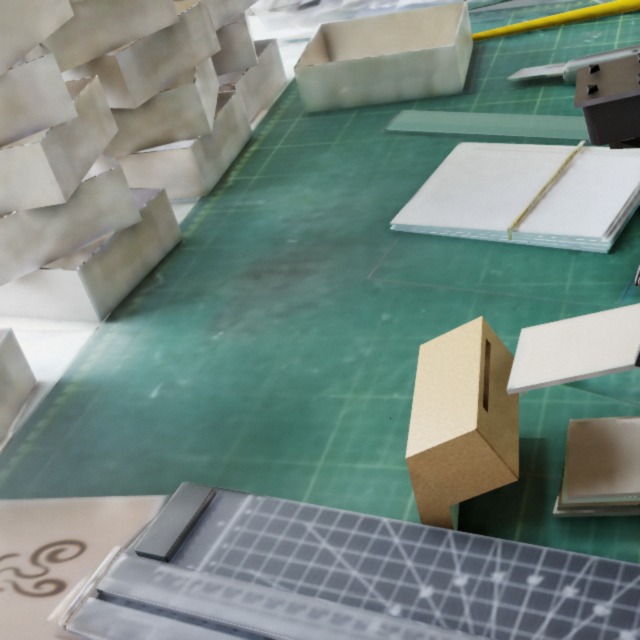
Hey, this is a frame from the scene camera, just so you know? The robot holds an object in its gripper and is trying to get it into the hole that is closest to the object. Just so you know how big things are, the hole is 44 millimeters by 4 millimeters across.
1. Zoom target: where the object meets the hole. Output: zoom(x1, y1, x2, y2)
zoom(400, 200, 640, 440)
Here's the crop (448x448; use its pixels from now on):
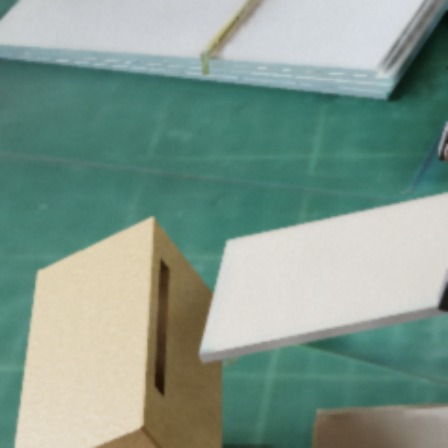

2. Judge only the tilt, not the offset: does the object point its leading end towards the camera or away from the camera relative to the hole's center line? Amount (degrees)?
2 degrees towards

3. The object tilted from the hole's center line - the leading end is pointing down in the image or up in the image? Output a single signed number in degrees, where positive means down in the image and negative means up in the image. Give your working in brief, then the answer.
Leading end at (212, 299)
30 mm back along its center line: (345, 271)
If it were straight, that would be at (335, 245)
The difference has a component of 28.6 px down in the image
At about 4.72 px/mm, that's 28.6 / 4.72 = 6.1 mm
Its rear end leans asin(6.1 / 30) = 12° that way, so its leading end points up in the image
=> -12

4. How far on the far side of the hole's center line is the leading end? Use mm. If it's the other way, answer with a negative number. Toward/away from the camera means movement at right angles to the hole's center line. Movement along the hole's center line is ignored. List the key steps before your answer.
Leading end at (212, 299), hole at (162, 324)
Gap along the axis ≈ 11.2 mm
Pushed straight in, it lands at (168, 319)
Its miss has a component of 8.4 px away from the camera
Scale that way ≈ 1.62 px/mm
Offset = 8.4 / 1.62 = 5.2 mm
=> 5.2

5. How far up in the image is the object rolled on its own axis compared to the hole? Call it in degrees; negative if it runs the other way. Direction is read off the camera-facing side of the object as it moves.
6

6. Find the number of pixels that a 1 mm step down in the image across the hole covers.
4.5

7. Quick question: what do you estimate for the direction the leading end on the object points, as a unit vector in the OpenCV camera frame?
[-0.86, 0.22, 0.46]

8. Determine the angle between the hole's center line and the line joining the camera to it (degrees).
69

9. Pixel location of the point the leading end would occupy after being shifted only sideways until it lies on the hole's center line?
(205, 305)
